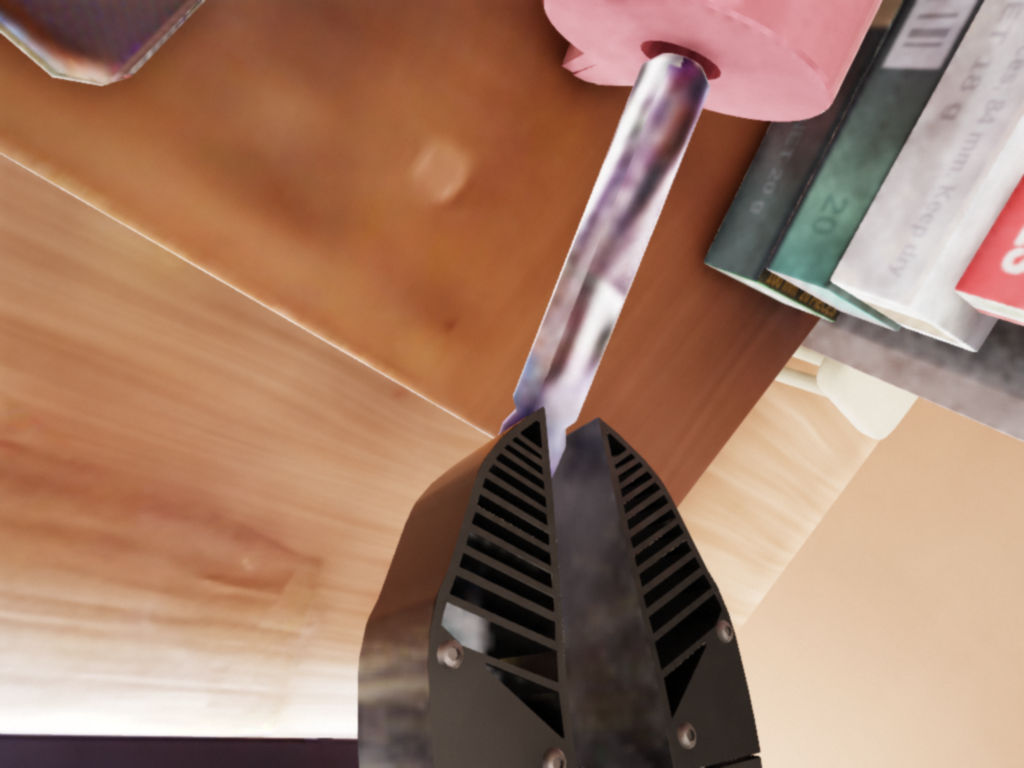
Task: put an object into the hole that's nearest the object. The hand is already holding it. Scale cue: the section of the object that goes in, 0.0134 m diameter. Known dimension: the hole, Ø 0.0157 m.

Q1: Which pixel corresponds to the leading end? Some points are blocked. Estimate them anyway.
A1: [681, 63]

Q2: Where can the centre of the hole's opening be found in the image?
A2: [680, 60]

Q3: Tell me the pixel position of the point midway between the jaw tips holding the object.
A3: [533, 441]

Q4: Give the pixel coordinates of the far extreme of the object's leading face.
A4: [677, 71]

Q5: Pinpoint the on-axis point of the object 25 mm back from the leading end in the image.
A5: [626, 201]

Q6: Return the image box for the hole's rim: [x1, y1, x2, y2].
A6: [640, 40, 720, 79]

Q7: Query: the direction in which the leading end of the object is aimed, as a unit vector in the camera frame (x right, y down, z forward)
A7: [0.34, -0.91, -0.25]

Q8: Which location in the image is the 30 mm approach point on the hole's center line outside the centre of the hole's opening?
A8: [614, 217]

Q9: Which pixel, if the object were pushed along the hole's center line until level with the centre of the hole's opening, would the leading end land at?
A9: [685, 52]

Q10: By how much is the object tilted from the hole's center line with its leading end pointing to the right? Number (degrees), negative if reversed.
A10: -1

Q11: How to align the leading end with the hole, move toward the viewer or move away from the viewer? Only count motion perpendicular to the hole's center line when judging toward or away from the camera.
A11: Away
